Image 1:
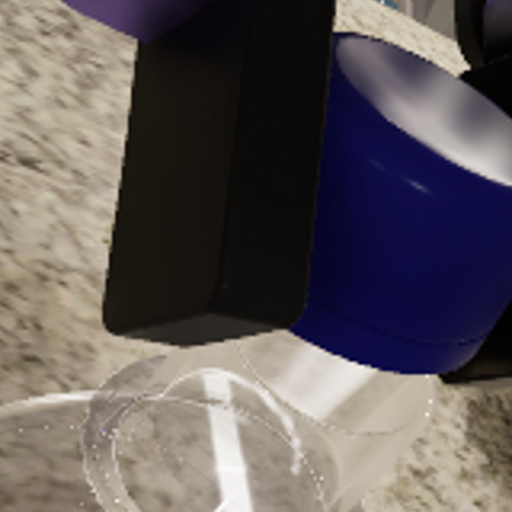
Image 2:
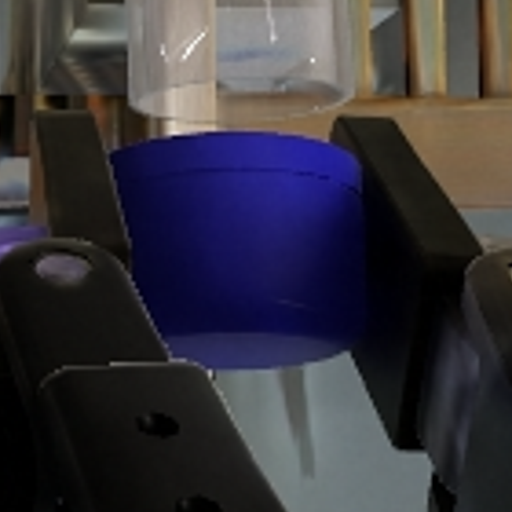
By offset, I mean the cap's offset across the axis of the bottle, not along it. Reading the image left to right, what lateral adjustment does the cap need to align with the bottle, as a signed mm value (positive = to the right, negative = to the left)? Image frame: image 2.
+2.6 mm
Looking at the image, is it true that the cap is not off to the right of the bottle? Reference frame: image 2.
Yes
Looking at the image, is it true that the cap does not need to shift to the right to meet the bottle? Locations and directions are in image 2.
No
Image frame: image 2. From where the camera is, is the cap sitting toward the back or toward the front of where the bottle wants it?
front
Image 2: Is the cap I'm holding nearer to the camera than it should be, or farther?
It's nearer than it should be.
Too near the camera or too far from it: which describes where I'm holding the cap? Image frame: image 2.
Too near the camera.
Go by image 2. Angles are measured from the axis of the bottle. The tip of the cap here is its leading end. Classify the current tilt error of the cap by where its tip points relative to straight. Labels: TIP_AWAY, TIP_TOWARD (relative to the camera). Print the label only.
TIP_AWAY
